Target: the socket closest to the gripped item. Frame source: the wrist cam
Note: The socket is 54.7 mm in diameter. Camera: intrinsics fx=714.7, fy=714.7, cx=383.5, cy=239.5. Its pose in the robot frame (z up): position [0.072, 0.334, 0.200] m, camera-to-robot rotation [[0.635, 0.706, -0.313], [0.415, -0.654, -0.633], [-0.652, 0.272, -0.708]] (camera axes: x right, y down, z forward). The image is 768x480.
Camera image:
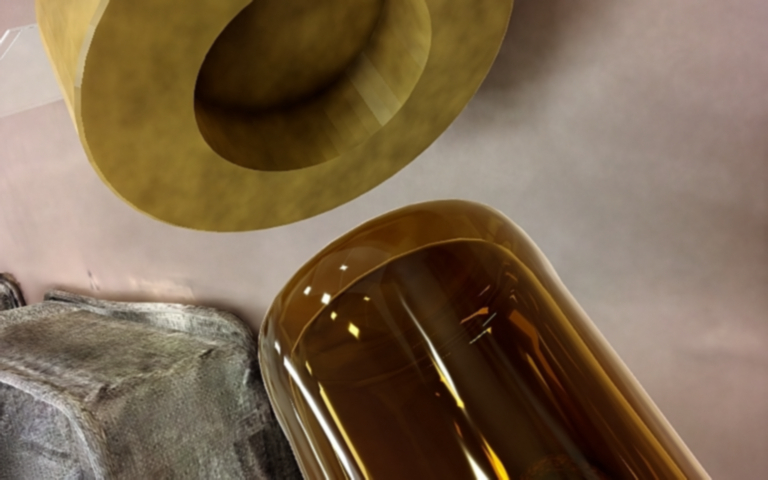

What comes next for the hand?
Tilt the gripped item's tail end 5 degrees to the far side, pivoting on its leading end. Shift the gripped item 11.0 mm right and 3.1 mm to the near side. Then slide it straight in.

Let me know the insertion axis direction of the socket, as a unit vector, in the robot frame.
[-0.97, 0.00, -0.23]

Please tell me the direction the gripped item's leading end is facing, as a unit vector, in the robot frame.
[-0.95, -0.05, -0.30]

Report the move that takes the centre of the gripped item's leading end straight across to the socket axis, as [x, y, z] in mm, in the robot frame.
[1.3, 9.9, -5.6]

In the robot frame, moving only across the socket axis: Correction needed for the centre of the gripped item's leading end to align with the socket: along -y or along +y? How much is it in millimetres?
9.9 mm +y
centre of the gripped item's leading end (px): (384, 289)
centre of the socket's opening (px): (319, 80)
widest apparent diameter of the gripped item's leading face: 265 px
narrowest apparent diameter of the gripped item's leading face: 132 px
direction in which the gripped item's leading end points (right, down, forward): [-0.43, -0.72, 0.54]

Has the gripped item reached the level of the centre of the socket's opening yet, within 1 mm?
no
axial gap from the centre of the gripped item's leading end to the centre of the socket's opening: 47.8 mm
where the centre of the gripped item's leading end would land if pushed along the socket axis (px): (281, 115)
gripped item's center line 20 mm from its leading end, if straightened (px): (439, 380)
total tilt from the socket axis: 5 degrees
